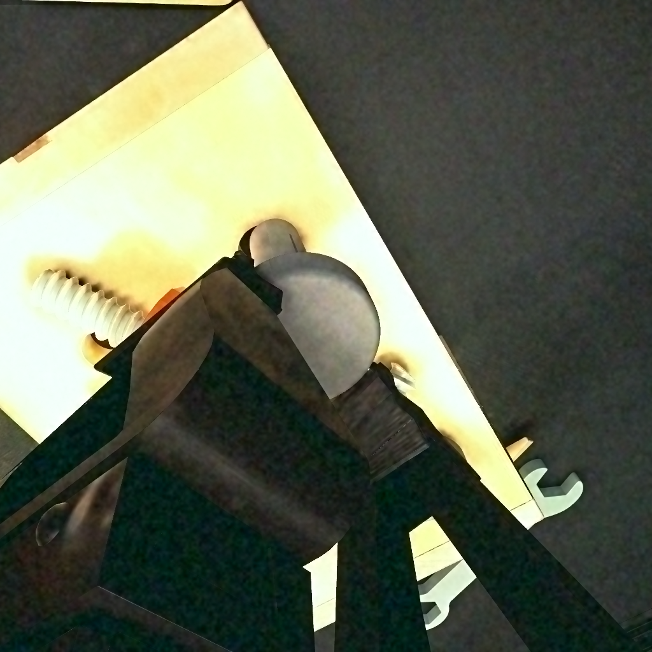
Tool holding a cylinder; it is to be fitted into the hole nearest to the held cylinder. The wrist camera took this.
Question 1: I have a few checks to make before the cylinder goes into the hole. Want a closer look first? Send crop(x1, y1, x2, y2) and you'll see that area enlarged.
crop(190, 150, 400, 360)
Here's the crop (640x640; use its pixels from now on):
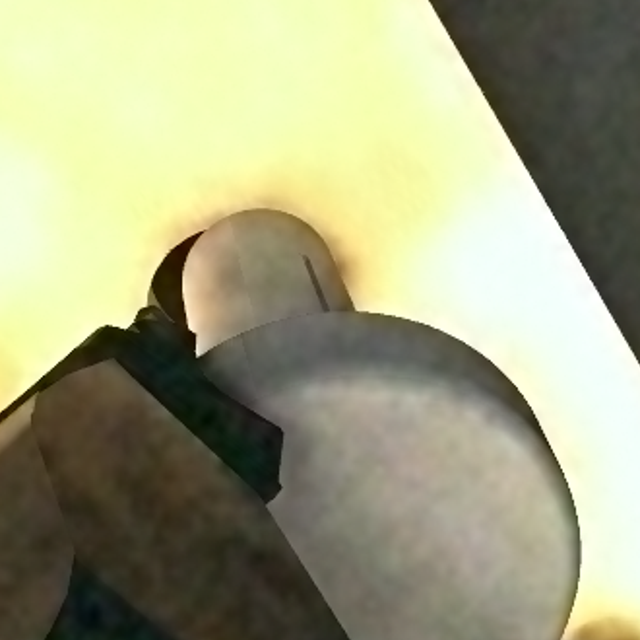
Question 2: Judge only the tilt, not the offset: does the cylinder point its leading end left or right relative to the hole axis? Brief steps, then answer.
Leading end at [258, 280]
50 mm back along its center line: [341, 556]
If it were straight, that would be at [290, 539]
The difference has a component of 49.4 px right
At about 14.54 px/mm, that's 49.4 / 14.54 = 3.4 mm
Its tail end leans asin(3.4 / 50) = 4° that way, so its leading end points left
Answer: left
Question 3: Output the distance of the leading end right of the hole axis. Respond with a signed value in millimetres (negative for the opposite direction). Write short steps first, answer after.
Leading end at [258, 280], hole at [234, 309]
Gap along the axis ≈ 1.7 mm
Pushed straight in, it lands at [258, 273]
Its miss has a component of 26.9 px right
Scale that way ≈ 10.87 px/mm
Offset = 26.9 / 10.87 = 2.5 mm
Answer: 2.5
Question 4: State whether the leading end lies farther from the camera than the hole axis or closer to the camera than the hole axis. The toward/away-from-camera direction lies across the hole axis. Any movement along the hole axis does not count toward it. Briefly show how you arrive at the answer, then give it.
Leading end at [258, 280], hole at [234, 309]
Gap along the axis ≈ 1.7 mm
Pushed straight in, it lands at [258, 273]
Its miss has a component of 33.3 px closer to the camera
Scale that way ≈ 10.24 px/mm
Offset = 33.3 / 10.24 = 3.3 mm
Answer: closer
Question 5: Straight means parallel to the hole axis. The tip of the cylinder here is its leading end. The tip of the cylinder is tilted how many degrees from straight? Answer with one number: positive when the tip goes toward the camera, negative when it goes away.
+2°
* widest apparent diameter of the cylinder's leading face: 154 px
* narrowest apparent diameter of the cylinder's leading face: 143 px
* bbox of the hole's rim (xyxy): [146, 226, 321, 389]
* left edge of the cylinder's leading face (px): [181, 290]
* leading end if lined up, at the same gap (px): [235, 316]
